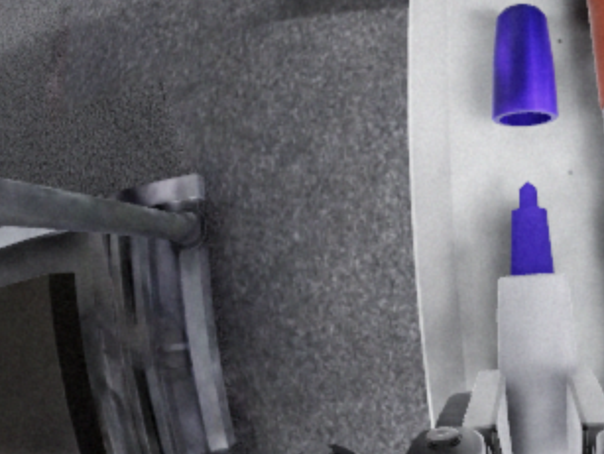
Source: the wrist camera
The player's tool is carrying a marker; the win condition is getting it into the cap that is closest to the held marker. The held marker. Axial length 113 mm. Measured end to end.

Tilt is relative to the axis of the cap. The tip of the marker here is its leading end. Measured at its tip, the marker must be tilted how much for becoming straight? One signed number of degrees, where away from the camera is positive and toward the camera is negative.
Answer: -5.9°
